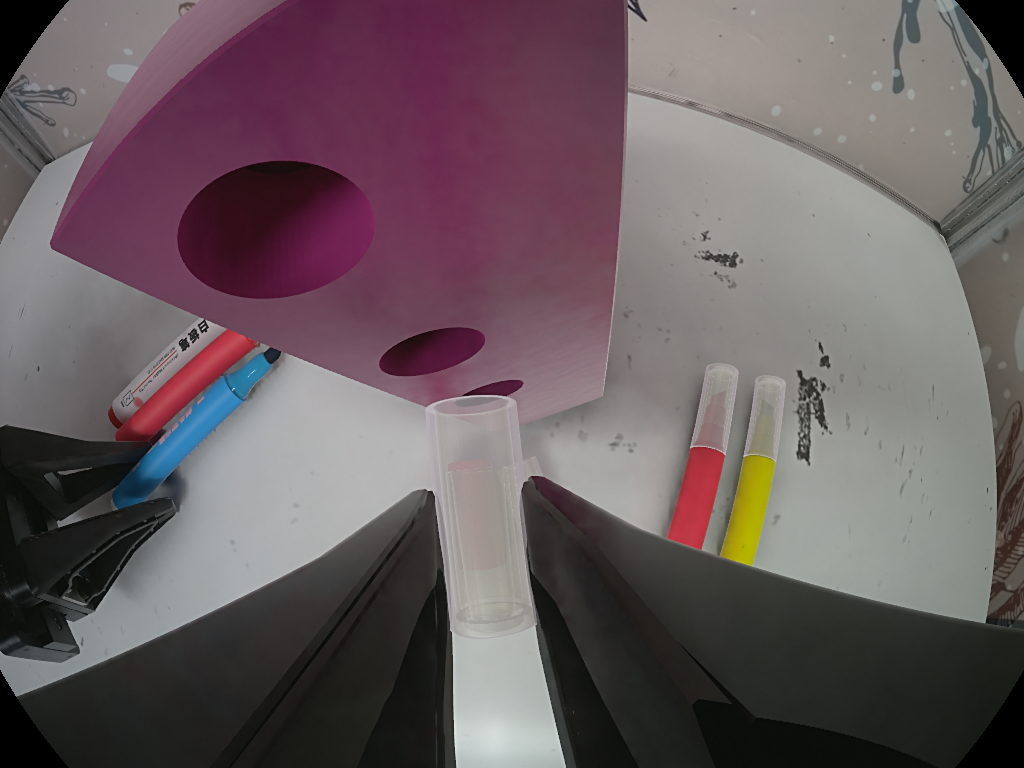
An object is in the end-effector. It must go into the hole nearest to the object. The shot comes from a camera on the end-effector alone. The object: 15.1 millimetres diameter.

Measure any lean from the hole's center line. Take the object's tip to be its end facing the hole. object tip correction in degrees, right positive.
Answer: -11.3
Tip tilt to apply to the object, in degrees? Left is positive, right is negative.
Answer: +11.3°
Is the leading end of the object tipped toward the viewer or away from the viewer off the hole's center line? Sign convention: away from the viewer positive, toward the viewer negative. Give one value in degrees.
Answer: -0.9
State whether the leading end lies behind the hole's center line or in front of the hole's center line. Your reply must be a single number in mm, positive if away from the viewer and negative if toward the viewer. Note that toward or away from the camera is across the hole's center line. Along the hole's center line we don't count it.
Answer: +9
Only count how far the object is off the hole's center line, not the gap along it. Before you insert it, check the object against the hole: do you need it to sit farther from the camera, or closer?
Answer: Closer
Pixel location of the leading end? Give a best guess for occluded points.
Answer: (470, 406)
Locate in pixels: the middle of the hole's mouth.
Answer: (432, 354)
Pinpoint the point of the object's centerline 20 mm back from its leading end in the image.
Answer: (482, 527)
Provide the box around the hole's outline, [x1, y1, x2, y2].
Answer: [379, 327, 485, 376]
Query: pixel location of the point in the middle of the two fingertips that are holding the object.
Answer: (482, 520)
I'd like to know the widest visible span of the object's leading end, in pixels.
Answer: 91 px
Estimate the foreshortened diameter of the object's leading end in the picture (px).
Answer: 20 px
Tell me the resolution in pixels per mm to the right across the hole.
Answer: 6.6
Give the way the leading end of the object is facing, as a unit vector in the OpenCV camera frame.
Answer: [-0.11, -0.96, 0.26]
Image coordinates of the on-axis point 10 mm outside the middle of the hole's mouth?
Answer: (450, 417)
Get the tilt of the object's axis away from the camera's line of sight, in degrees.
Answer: 77.7°
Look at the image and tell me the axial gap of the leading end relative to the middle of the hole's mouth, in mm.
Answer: 7 mm
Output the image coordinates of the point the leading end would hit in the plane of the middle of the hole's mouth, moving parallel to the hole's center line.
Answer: (459, 366)
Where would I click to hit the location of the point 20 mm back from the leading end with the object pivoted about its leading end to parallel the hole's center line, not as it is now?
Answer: (507, 523)
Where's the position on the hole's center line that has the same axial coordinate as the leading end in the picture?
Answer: (445, 399)
